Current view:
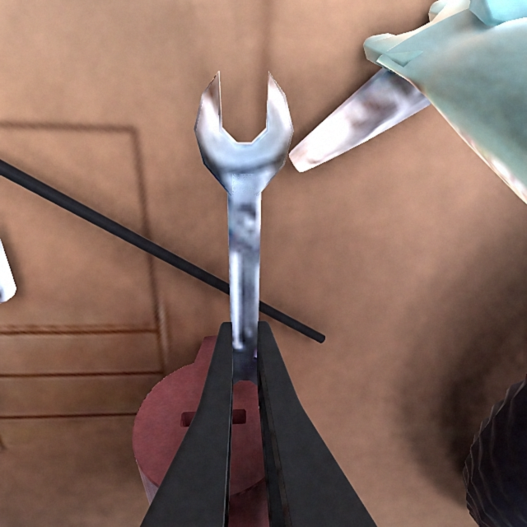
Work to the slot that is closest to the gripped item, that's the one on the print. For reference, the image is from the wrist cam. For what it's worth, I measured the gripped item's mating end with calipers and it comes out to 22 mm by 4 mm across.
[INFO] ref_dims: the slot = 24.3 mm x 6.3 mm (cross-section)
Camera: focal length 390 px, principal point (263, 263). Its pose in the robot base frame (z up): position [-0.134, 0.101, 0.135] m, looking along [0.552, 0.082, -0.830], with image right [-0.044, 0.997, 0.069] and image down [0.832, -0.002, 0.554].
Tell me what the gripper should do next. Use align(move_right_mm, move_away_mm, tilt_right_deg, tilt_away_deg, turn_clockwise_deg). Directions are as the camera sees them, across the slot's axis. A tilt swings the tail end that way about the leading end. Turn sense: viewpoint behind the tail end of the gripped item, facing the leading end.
align(-11.9, -1.6, -1, -3, -2)
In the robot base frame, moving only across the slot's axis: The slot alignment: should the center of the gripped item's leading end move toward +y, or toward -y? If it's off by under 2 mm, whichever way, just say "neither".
-y
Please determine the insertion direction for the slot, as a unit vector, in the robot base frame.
[1.00, 0.03, 0.00]
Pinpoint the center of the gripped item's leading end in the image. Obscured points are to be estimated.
(244, 405)
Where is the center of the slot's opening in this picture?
(213, 417)
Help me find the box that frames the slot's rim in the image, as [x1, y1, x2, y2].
[179, 408, 246, 427]
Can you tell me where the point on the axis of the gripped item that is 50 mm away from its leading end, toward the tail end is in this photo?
(244, 297)
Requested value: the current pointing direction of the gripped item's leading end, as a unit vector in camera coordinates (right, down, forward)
[-0.02, 0.86, 0.52]
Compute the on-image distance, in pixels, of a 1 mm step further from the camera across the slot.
2.3
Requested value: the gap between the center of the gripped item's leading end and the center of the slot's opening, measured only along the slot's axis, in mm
4 mm
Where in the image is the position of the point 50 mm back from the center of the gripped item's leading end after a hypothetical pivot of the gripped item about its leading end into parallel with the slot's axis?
(242, 301)
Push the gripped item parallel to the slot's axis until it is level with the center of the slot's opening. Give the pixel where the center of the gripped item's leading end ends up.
(244, 411)
